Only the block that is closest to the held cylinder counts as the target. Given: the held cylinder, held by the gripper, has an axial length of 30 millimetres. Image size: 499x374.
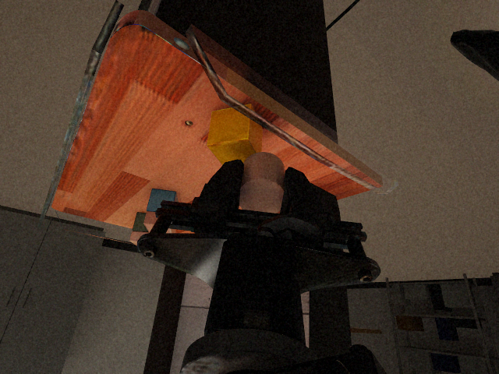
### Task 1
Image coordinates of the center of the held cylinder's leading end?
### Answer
(263, 170)
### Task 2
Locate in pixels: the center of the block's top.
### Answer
(234, 154)
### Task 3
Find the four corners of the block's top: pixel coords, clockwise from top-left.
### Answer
(205, 145), (248, 139), (261, 162), (223, 167)
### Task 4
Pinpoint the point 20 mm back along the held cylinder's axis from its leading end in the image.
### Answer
(262, 188)
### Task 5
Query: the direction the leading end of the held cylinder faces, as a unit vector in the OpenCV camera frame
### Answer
[0.08, -0.60, 0.80]
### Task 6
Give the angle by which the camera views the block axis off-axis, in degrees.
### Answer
57
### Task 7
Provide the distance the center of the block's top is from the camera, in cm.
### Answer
17.9 cm
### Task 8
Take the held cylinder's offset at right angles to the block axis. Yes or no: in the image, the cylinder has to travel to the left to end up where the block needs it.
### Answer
Yes
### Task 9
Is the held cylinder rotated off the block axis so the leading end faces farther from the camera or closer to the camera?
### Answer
farther
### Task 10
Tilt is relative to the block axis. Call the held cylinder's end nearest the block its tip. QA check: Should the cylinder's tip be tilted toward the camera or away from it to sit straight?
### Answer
The tip should be tilted 27° toward the camera.
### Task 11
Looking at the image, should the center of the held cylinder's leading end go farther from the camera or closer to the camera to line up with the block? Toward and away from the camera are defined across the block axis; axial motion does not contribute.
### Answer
closer
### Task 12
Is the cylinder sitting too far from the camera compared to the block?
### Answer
Yes
